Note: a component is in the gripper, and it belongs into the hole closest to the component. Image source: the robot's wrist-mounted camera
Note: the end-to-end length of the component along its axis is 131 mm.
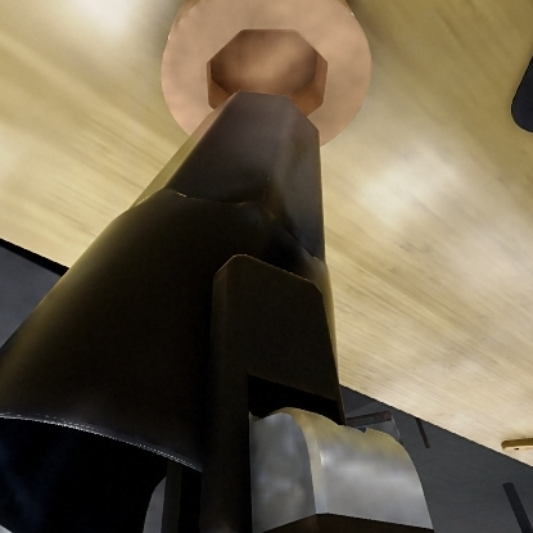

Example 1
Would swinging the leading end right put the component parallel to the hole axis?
No
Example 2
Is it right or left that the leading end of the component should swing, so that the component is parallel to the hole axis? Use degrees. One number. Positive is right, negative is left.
-13
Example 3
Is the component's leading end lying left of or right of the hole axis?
Left
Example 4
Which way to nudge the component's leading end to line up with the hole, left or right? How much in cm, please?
0.50 cm right
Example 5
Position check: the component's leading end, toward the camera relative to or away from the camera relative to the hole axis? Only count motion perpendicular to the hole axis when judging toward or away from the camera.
Away
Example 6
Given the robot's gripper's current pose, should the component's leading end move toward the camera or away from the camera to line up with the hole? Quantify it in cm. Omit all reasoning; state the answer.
1.50 cm toward
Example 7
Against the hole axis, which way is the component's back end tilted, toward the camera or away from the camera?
Toward
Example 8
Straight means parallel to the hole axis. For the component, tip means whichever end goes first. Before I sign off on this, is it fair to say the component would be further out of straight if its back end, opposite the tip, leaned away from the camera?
No
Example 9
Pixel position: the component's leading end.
(261, 142)
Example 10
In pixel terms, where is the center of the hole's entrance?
(266, 84)
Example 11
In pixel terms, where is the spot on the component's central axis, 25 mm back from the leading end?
(249, 175)
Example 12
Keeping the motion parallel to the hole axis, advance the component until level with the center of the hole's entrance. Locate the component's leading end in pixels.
(258, 111)
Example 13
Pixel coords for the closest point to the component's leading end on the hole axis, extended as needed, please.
(269, 113)
